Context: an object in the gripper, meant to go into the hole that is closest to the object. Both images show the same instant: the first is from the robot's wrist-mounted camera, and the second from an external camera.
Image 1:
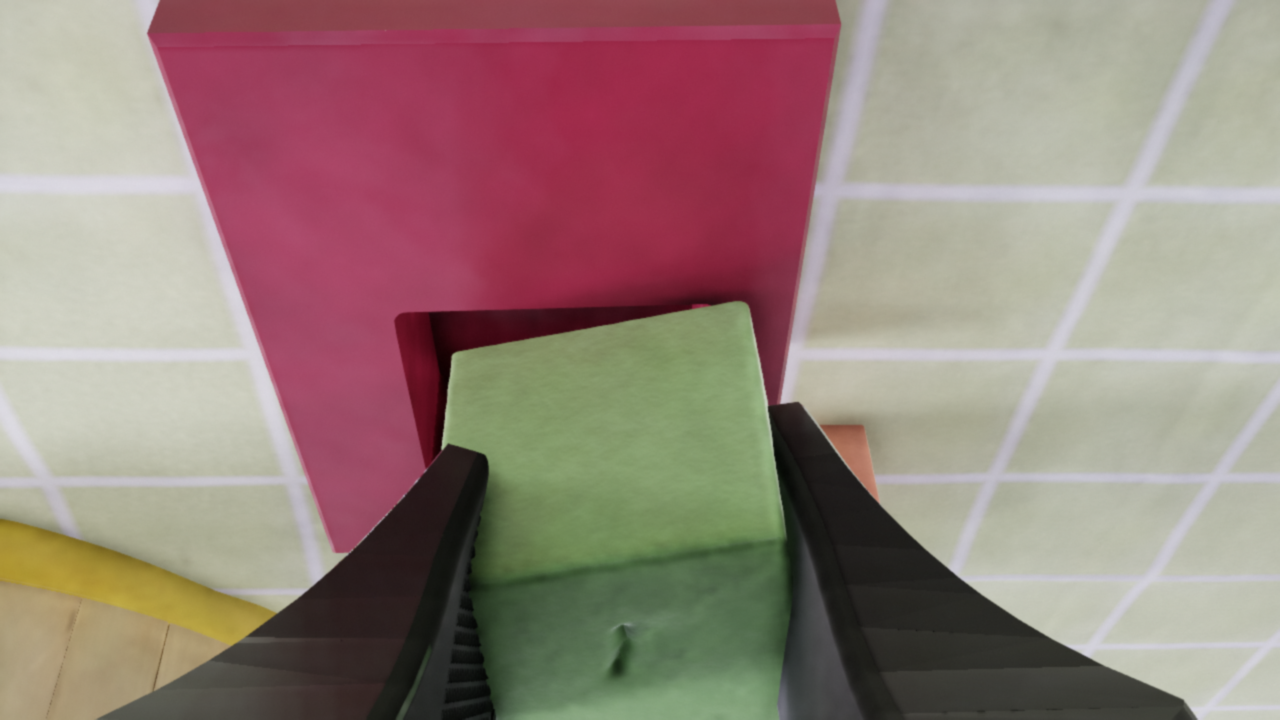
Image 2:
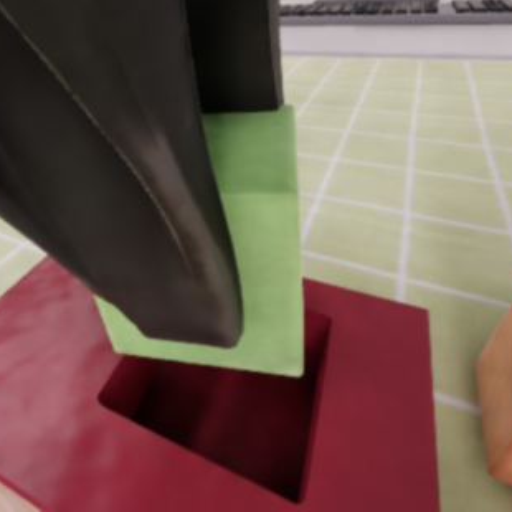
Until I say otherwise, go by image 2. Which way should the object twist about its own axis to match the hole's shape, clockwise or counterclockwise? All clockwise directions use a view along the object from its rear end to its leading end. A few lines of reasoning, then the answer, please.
Across its leading end, its midline runs from (138, 287) to (301, 299)
Matched to the hole, that would run from (145, 276) to (299, 312)
So it's rolled about 12° counterclockwise
=> clockwise
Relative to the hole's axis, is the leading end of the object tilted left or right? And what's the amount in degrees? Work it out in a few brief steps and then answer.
Leading end at (214, 292)
10 mm back along its center line: (210, 256)
If it were straight, that would be at (214, 256)
The difference has a component of 4.5 px left
At about 5.05 px/mm, that's 4.5 / 5.05 = 0.9 mm
Its rear end leans asin(0.9 / 10) = 5° that way, so its leading end points right
=> right, 5°
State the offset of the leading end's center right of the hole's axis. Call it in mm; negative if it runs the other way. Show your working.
Leading end at (214, 292), hole at (224, 355)
Gap along the axis ≈ 7.5 mm
Pushed straight in, it lands at (214, 316)
Its miss has a component of 9.6 px left
Scale that way ≈ 4.74 px/mm
Offset = 9.6 / 4.74 = 2.0 mm
=> -2.0
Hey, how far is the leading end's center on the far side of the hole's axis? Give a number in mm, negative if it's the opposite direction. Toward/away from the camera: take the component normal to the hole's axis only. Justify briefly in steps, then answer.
Image 2: leading end at (214, 292), hole at (224, 355)
Image 1: leading end at (627, 424), hole at (559, 405)
Let g be the gap along the axis, d the offset away from image 2's camera, and s the offset to the right in image 2
s ≈ -2.0 mm
In image 2 it looks 12.4 mm out along the axis: 0.59 g + 0.81 d + 0.02 s = 12.4
In image 1 it looks 2.4 mm out along the axis: 0.79 g - 0.24 d + 0.57 s = 2.4
Solving: g = 7.5 mm, d = 9.9 mm
=> +9.9
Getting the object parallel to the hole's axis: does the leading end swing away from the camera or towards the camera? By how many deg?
away, 1°
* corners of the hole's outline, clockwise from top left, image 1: (390, 310), (713, 304), (698, 483), (430, 489)
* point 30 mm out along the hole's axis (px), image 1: (558, 609)
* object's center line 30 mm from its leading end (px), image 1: (631, 633)
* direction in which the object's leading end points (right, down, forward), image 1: [-0.02, -0.70, 0.71]
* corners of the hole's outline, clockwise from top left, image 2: (180, 271), (337, 316), (303, 507), (91, 401)
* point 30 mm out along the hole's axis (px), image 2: (226, 237)
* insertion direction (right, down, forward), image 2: [0.08, 0.83, 0.55]
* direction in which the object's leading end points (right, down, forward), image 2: [0.16, 0.84, 0.52]
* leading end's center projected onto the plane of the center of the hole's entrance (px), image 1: (625, 377)
